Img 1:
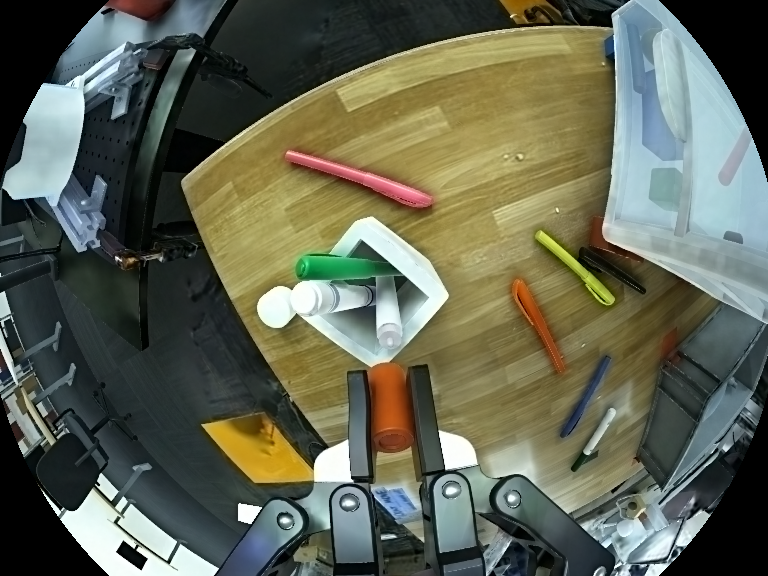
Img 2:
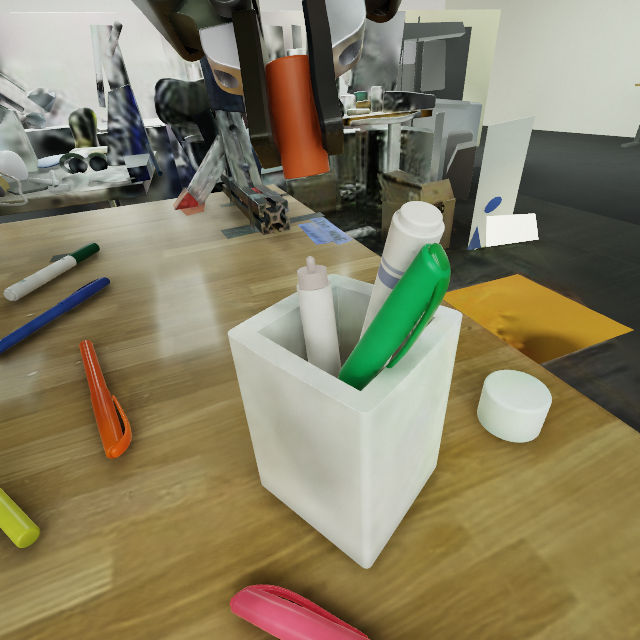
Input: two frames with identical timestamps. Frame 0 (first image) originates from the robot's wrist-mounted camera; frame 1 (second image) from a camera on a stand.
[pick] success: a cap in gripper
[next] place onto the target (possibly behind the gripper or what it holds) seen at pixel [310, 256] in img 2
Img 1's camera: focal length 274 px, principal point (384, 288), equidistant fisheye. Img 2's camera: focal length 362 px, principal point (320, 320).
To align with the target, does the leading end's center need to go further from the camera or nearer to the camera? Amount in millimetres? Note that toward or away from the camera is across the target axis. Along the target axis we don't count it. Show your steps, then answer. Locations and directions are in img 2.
Img 2: leading end at (307, 174), target at (310, 256)
Img 1: leading end at (385, 376), target at (390, 345)
Let g be the gap along the axis, d the offset away from img 2's camera, and s the offset to the right in img 2
s ≈ 1.2 mm
In img 2 it looks 27.9 mm out along the axis: 0.92 g + 0.39 d = 27.9
In img 1 it looks 13.0 mm out along the axis: 0.47 g + 0.88 d + 0.1 s = 13.0
Solving: g = 31.2 mm, d = -2.0 mm
=> Further, 2.0 mm
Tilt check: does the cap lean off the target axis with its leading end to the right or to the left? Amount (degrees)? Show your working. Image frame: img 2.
Leading end at (307, 174)
30 mm back along its center line: (290, 72)
If it were straight, that would be at (299, 69)
The difference has a component of 9.1 px to the left
At about 3.28 px/mm, that's 9.1 / 3.28 = 2.8 mm
Its tail end leans asin(2.8 / 30) = 5° that way, so its leading end points to the right
=> Right, 5°
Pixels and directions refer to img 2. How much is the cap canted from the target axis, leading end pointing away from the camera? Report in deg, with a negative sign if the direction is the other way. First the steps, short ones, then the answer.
If it were straight, the cap would be seen about 79° from end-on
It's seen about 86° from end-on
Its tail end leans 86 - 79 = 7° further from the camera, so its leading end points nearer to the camera
=> -7
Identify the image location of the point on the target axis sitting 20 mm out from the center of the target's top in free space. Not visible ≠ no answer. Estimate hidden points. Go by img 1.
(389, 366)
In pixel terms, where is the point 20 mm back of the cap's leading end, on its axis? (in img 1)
(389, 413)
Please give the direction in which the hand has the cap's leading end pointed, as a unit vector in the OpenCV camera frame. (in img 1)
[-0.06, -0.39, 0.92]
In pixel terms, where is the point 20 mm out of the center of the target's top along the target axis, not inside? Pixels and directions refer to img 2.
(306, 206)
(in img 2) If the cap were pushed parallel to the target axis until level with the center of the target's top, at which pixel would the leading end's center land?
(313, 258)
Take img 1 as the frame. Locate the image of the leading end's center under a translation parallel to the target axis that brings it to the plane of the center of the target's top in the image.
(387, 342)
